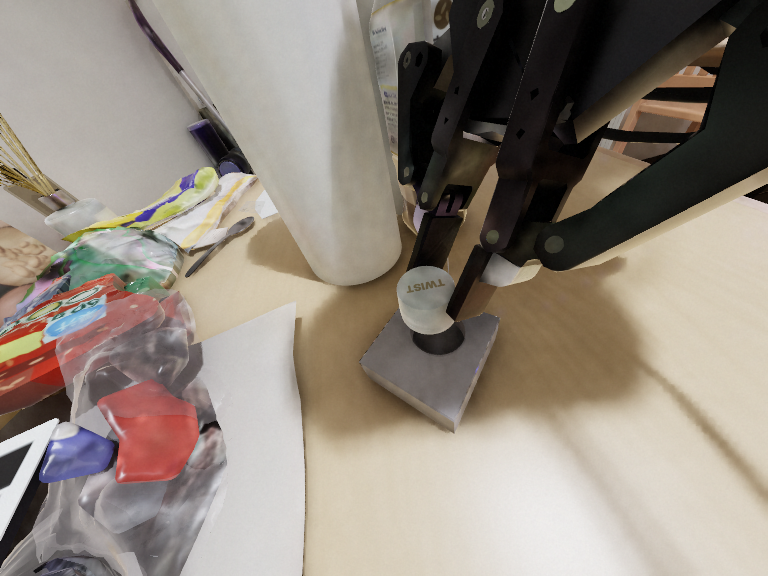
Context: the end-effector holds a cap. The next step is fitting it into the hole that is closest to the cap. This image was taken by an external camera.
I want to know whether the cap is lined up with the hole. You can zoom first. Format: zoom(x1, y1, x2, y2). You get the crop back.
zoom(380, 250, 500, 370)
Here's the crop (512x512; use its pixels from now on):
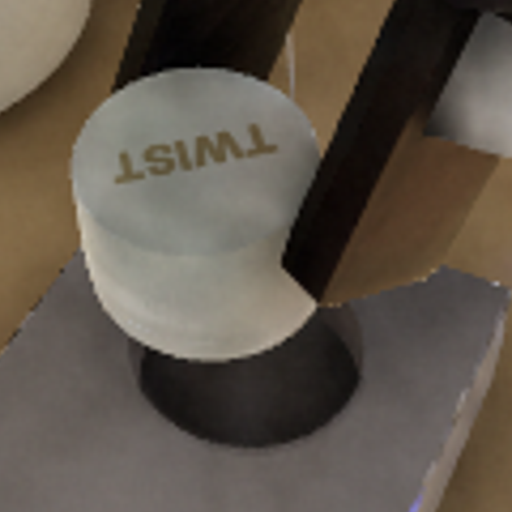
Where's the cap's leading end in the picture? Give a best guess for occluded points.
(206, 253)
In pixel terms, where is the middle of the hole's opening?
(242, 340)
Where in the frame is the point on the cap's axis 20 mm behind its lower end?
(195, 162)
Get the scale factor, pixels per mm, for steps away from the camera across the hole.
6.0
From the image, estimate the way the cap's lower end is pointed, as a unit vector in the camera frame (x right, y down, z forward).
[0.21, 0.62, 0.76]
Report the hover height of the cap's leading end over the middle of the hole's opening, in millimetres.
17 mm
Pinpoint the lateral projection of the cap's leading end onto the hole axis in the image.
(236, 273)
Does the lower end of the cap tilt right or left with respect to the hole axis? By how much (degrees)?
left, 0.4°
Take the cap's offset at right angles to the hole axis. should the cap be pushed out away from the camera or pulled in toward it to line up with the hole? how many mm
pulled in toward the camera, 4 mm
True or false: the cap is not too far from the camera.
False
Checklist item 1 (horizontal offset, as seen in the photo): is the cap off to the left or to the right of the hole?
Left
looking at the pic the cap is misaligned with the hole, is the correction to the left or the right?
to the right
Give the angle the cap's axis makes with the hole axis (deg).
3.7°
